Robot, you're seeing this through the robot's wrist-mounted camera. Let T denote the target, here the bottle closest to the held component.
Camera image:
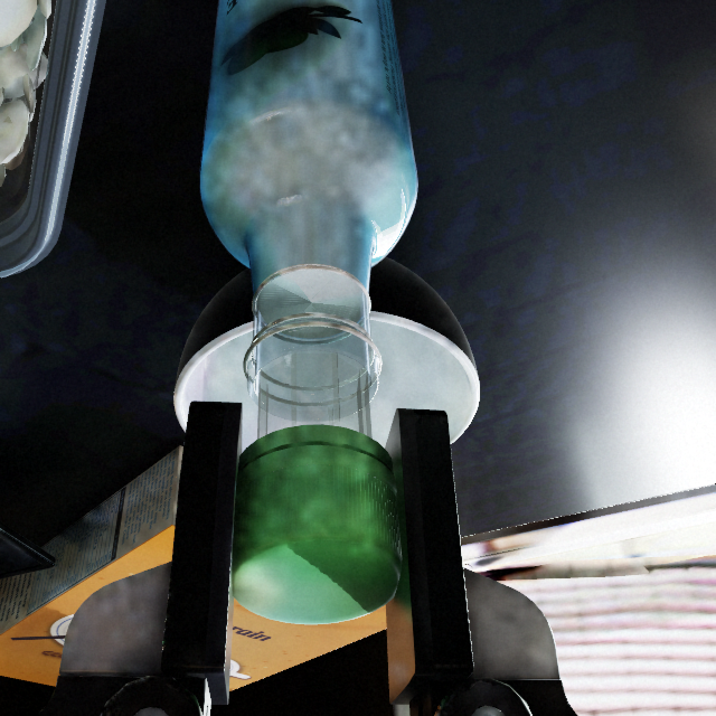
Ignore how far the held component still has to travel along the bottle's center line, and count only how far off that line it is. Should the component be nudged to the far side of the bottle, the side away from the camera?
Yes

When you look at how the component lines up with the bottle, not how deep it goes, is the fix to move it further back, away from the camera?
Yes

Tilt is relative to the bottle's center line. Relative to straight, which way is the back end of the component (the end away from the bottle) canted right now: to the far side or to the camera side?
Camera side

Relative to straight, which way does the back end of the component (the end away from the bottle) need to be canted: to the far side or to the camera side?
Far side

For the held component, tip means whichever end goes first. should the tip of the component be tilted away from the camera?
no
